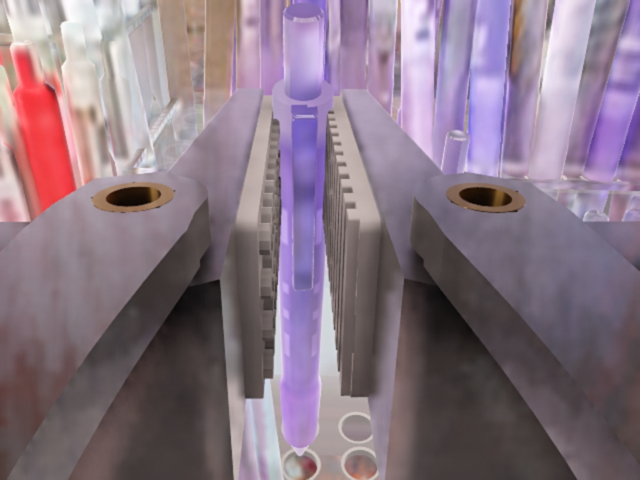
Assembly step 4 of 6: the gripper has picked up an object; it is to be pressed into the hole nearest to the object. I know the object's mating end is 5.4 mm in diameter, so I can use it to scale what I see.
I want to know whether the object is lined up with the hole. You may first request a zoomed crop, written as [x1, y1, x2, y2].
[230, 350, 360, 480]
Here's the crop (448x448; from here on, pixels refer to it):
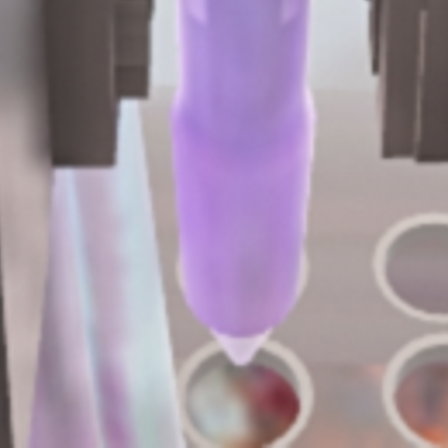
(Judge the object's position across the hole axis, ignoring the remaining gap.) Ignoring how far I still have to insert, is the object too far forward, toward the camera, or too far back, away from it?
It's too far forward.
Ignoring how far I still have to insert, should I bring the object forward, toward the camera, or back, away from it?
I should bring it back.
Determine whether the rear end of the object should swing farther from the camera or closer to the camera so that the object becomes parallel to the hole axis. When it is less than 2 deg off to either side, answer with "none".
Farther
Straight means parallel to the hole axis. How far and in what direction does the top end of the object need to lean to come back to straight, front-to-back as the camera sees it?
11° away from the camera
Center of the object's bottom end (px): (240, 359)
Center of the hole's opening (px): (243, 395)
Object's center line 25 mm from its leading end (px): (242, 231)
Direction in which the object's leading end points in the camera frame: [-0.03, 0.70, 0.71]
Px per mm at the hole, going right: 10.2
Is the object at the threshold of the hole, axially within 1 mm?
No
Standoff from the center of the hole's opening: 10.2 mm
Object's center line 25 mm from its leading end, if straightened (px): (242, 182)
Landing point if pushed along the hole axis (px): (240, 424)
